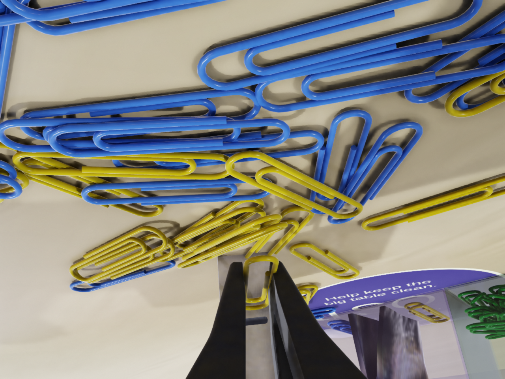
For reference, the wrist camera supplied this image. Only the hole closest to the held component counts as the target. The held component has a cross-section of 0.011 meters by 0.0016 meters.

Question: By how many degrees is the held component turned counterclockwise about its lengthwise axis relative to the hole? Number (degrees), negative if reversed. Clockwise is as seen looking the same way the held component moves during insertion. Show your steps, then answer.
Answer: Across its leading end, its midline runs from (242, 309) to (263, 307)
Matched to the hole, that would run from (242, 309) to (263, 307)
So it's rolled about 0°
Answer: 0

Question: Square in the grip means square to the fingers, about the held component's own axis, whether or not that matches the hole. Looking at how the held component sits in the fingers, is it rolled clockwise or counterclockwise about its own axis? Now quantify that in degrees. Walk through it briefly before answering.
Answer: Across its leading end, its midline runs from (242, 309) to (263, 307)
Square in the fingers, that would run from (242, 308) to (263, 308)
So it's rolled about 2° counterclockwise
Answer: counterclockwise, 2 degrees

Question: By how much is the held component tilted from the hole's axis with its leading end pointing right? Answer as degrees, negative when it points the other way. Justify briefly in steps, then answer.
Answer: Leading end at (252, 308)
50 mm back along its center line: (258, 258)
If it were straight, that would be at (242, 258)
The difference has a component of 16.2 px right
At about 3.91 px/mm, that's 16.2 / 3.91 = 4.1 mm
Its rear end leans asin(4.1 / 50) = 5° that way, so its leading end points left
Answer: -5

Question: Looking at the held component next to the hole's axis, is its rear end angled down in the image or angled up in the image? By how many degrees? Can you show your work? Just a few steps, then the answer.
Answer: Leading end at (252, 308)
50 mm back along its center line: (258, 258)
If it were straight, that would be at (242, 258)
The difference has a component of 0.3 px up in the image
At about 3.72 px/mm, that's 0.3 / 3.72 = 0.1 mm
Its rear end leans asin(0.1 / 50) = 0° that way
Answer: 0 degrees

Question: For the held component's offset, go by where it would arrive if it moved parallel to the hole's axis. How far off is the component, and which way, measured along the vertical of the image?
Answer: 4.2 mm toward the top

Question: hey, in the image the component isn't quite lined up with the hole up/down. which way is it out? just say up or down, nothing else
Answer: up
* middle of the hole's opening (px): (250, 321)
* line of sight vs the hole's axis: 13 degrees

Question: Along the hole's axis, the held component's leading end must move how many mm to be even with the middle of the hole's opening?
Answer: Can't tell exactly when looking along the axis: about 0 to 10 mm. A look from the side would help.
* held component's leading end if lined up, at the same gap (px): (250, 320)
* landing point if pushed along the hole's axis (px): (253, 309)
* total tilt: 5 degrees
